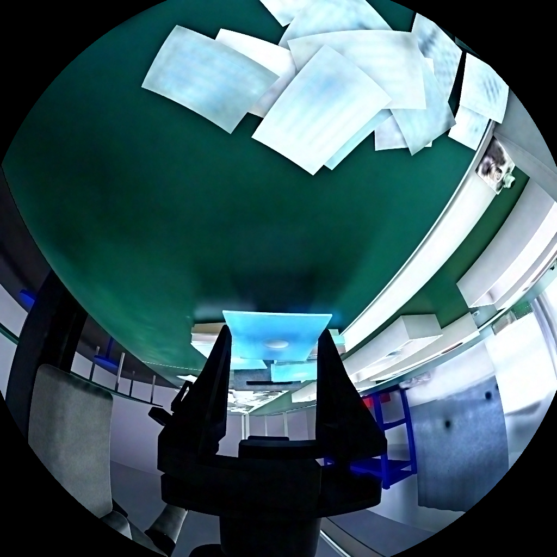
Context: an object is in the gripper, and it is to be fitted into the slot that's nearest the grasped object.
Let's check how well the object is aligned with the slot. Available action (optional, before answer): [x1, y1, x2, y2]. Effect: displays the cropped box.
[220, 300, 330, 410]
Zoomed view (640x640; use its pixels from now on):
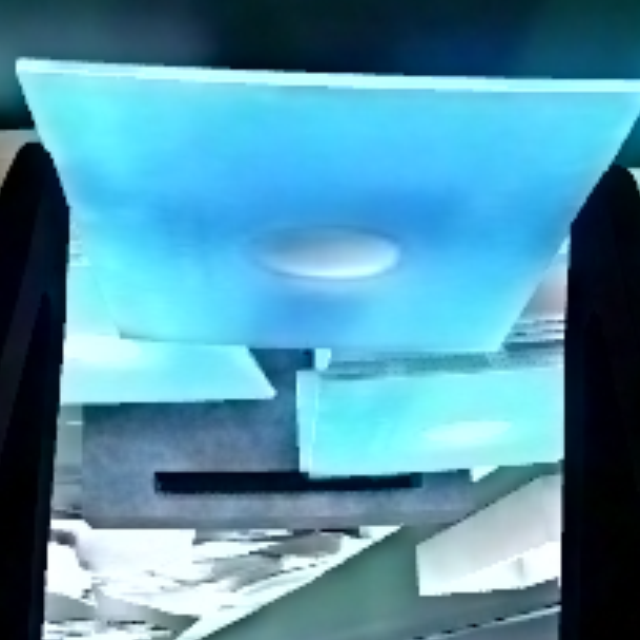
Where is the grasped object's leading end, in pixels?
[309, 345]
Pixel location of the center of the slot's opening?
[288, 481]
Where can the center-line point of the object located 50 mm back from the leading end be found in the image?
[321, 228]
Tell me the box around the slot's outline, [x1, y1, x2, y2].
[153, 465, 422, 493]
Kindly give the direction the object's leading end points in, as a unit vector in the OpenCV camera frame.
[-0.05, 0.62, 0.79]
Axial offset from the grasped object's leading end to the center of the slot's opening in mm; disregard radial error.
Can't tell exactly from nearly end-on: roughly 79 to 109 mm. A side view would help.
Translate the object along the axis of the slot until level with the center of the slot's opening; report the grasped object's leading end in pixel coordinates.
[282, 468]
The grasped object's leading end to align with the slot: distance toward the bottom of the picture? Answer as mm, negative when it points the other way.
+3.2
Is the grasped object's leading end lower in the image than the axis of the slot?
no
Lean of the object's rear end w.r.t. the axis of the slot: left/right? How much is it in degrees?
left, 2°
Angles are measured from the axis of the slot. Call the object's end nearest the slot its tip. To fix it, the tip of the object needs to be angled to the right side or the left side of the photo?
It needs to be angled to the left side.
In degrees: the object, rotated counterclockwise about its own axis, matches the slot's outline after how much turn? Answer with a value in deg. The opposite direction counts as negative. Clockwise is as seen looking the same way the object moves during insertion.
+4
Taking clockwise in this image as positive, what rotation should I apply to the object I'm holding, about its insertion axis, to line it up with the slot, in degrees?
-4°
